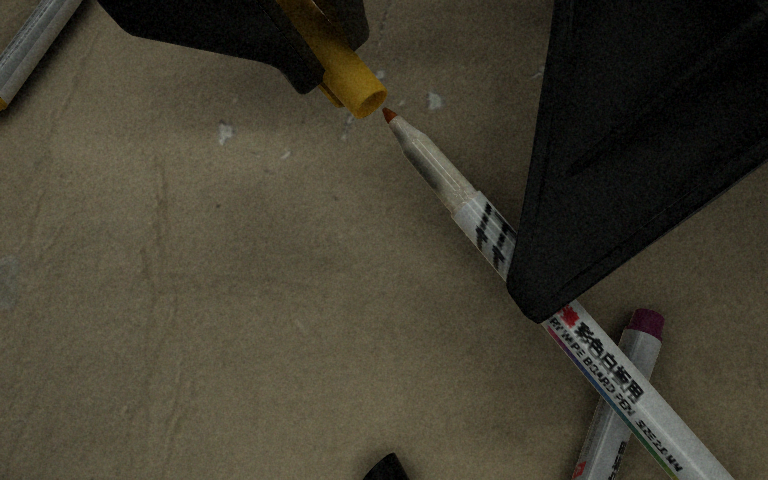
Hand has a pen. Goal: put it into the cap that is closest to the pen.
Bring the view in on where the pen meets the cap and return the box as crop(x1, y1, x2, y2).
crop(320, 70, 450, 200)
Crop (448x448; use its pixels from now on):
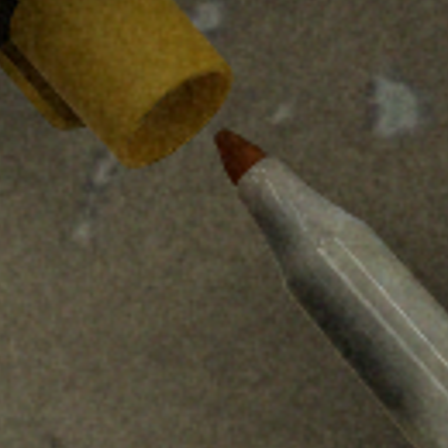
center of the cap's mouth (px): (177, 118)
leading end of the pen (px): (219, 132)
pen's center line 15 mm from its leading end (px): (342, 275)
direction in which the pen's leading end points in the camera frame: [-0.62, -0.75, 0.22]
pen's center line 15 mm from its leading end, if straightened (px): (343, 275)
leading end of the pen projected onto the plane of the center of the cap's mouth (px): (212, 125)

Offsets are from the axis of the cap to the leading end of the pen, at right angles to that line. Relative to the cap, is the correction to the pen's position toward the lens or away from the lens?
Toward the lens

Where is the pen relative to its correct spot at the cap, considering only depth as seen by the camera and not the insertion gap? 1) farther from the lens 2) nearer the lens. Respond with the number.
1

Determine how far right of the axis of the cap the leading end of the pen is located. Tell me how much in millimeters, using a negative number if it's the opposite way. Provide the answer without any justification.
1.7

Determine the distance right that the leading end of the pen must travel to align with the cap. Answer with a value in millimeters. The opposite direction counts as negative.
-1.7
